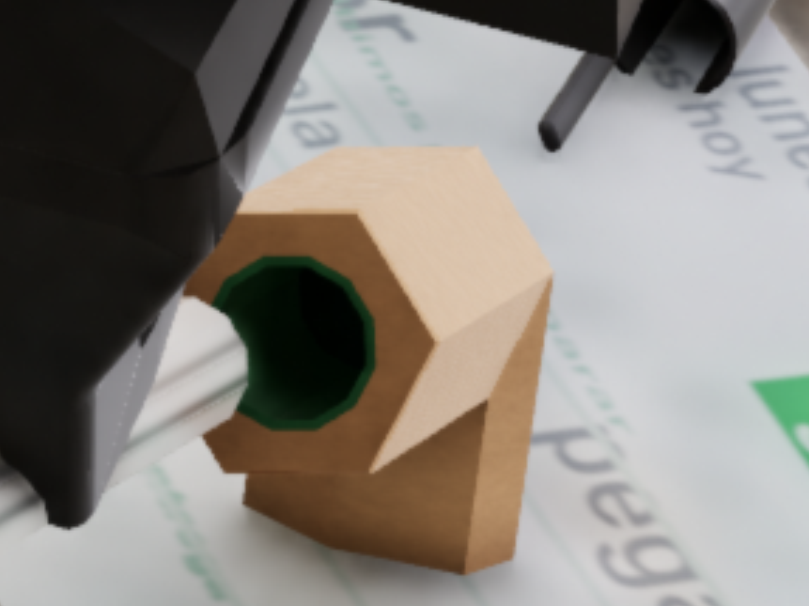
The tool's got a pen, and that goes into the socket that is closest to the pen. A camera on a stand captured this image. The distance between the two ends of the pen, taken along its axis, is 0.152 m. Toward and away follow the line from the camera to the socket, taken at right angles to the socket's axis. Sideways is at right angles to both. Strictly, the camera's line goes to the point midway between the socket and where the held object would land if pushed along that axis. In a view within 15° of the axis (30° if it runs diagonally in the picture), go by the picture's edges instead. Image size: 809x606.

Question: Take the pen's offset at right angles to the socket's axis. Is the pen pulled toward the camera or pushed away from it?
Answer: pushed

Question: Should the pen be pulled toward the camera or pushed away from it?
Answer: pulled
